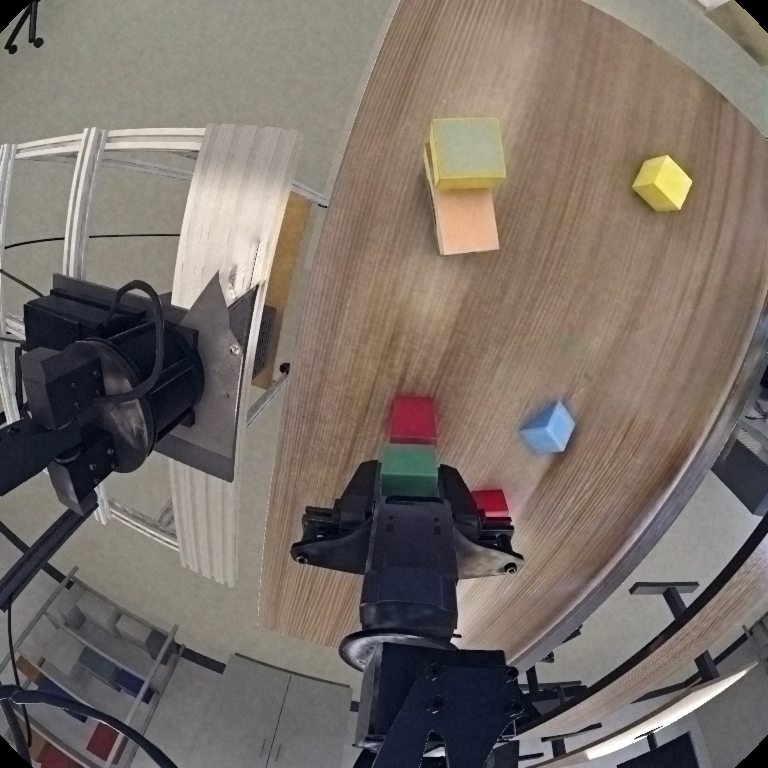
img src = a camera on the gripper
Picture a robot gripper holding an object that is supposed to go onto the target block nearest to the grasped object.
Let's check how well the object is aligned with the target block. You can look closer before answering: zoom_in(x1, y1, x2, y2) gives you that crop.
zoom_in(370, 400, 470, 500)
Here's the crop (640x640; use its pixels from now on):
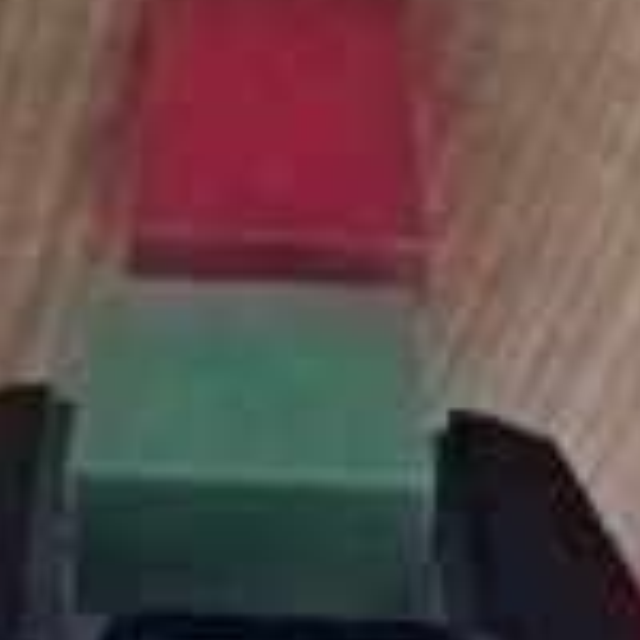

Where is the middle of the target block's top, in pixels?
(271, 362)

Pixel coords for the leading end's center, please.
(248, 411)

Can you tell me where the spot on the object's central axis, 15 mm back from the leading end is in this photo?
(246, 508)

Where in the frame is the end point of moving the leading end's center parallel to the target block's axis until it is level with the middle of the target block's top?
(251, 347)

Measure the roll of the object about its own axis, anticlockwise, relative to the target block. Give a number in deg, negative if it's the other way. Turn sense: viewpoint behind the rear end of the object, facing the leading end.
0.6

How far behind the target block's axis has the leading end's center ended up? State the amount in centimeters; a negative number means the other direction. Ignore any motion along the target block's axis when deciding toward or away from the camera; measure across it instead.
-0.2

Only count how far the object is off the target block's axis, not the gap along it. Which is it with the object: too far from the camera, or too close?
Too close to the camera, 2 mm.

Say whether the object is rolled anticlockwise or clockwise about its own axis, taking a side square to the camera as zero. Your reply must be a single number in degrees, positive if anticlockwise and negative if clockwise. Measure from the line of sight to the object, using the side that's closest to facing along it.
-1.2

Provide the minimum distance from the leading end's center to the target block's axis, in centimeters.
0.3
